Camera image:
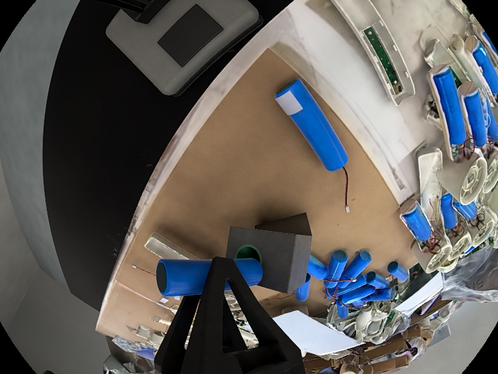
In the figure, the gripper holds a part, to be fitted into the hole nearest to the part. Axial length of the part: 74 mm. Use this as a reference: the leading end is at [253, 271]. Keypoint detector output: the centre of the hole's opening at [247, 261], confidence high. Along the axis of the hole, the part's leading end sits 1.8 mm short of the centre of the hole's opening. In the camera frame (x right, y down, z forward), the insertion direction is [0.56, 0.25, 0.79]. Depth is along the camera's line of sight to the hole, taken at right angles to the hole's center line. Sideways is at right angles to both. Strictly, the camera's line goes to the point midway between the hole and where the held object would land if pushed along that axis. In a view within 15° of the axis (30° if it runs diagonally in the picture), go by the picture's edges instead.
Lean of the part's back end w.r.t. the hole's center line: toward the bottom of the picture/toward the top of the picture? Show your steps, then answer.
Leading end at [253, 271]
50 mm back along its center line: [197, 277]
If it were straight, that would be at [206, 279]
The difference has a component of 2.5 px toward the top of the picture
At about 1.6 px/mm, that's 2.5 / 1.6 = 1.6 mm
Its back end leans asin(1.6 / 50) = 2° that way, so its leading end points toward the bottom of the picture
Final answer: Up
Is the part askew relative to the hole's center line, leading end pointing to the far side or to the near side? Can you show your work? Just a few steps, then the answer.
If it were straight, the part would be seen about 34° from end-on
It's seen about 45° from end-on
Its back end leans 45 - 34 = 11° to the far side, so its leading end points to the near side
Final answer: Near side
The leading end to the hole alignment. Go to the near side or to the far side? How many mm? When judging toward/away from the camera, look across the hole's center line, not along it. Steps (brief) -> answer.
Leading end at [253, 271], hole at [247, 261]
Gap along the axis ≈ 1.8 mm
Pushed straight in, it lands at [254, 271]
Its miss has a component of 5.1 px to the near side
Scale that way ≈ 1.03 px/mm
Offset = 5.1 / 1.03 = 5.0 mm
Final answer: Far side, 5.0 mm
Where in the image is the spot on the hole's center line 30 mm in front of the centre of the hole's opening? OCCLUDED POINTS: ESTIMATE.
[223, 263]
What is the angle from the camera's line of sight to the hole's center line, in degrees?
35°
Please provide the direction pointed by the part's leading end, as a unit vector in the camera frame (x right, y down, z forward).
[0.72, 0.21, 0.67]
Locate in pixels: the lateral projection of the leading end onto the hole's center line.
[246, 261]
